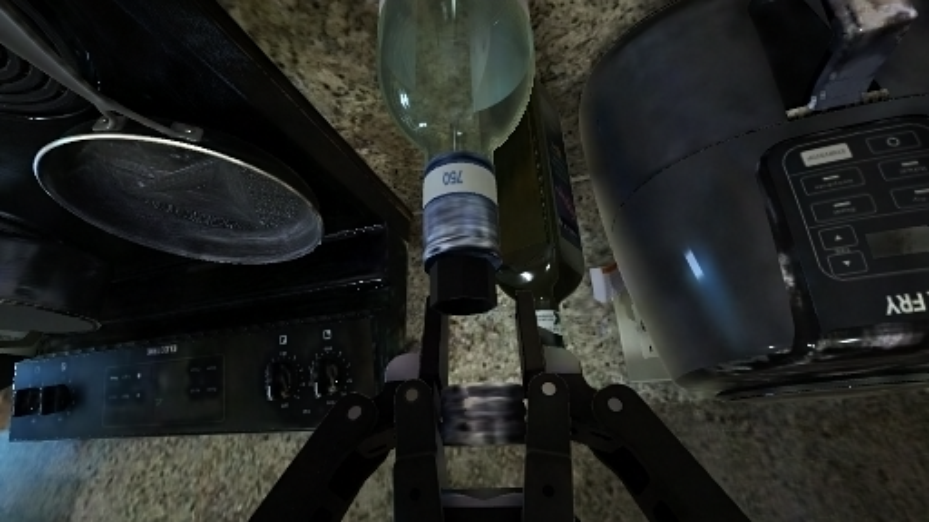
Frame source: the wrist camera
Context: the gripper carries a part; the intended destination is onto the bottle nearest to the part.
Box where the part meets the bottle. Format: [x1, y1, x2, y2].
[380, 270, 610, 500]
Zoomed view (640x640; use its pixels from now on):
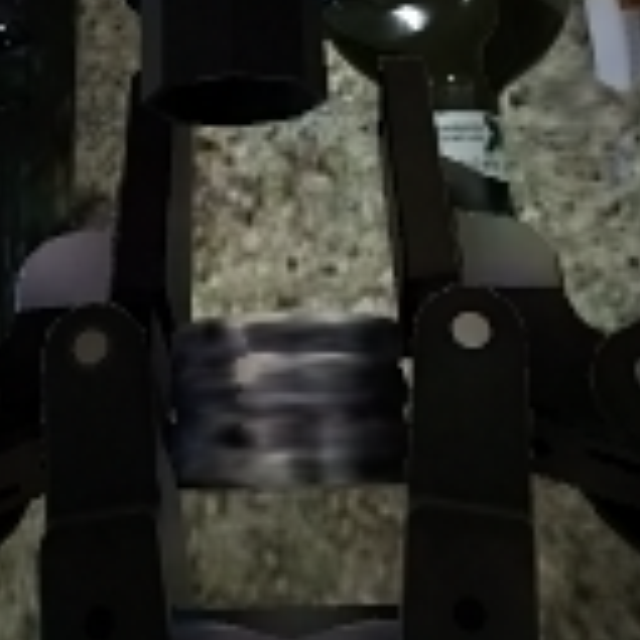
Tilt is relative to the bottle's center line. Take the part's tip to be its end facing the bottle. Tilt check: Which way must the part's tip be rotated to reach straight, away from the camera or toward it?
The tip must be rotated 3° toward the camera.
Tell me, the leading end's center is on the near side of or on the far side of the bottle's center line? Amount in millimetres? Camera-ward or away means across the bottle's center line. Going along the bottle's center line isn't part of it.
far side, 10.4 mm
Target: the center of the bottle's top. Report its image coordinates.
(234, 102)
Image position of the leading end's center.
(286, 329)
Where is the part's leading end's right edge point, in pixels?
(402, 327)
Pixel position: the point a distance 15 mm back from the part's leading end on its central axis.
(290, 459)
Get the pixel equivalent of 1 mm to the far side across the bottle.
2.3
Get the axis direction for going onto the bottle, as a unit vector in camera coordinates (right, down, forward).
[-0.03, -0.92, 0.40]
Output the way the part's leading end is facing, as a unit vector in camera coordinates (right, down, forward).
[-0.02, -0.89, 0.45]
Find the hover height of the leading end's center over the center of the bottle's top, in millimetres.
27.2 mm
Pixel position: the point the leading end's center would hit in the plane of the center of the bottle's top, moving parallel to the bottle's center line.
(276, 122)
